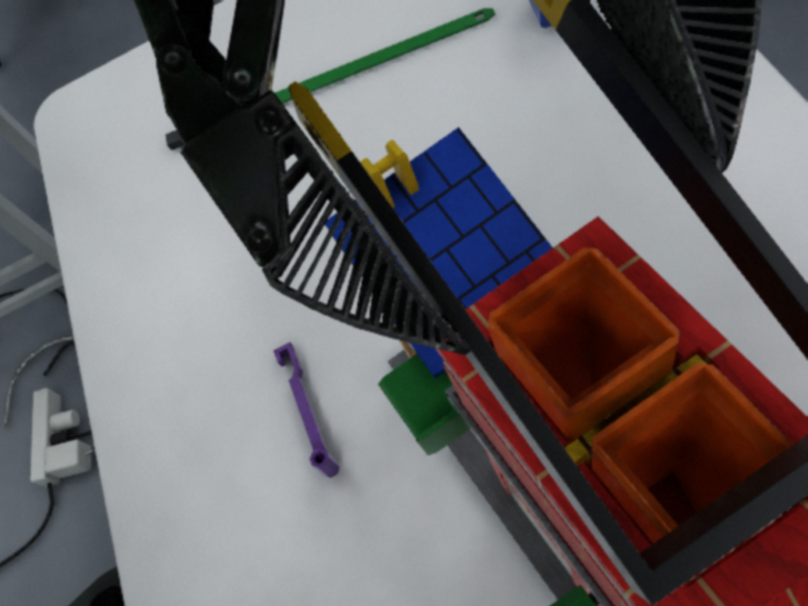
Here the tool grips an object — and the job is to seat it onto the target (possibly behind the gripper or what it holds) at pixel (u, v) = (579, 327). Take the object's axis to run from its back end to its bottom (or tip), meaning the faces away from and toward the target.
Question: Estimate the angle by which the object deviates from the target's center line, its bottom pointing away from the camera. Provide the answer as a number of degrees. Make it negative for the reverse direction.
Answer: 18

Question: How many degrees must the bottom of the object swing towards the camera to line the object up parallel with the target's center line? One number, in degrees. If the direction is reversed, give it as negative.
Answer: 18

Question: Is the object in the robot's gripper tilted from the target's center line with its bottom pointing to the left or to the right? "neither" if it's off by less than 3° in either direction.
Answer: left

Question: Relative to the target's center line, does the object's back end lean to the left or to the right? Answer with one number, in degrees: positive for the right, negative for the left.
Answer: 15

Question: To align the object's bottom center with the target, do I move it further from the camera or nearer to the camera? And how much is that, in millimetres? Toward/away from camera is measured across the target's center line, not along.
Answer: nearer, 5.3 mm
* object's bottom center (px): (572, 258)
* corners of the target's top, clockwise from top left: (480, 318), (590, 239), (688, 337), (567, 423)
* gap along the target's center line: 32.9 mm
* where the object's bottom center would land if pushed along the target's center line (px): (575, 311)
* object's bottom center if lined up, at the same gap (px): (577, 275)
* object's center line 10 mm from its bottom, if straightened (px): (571, 239)
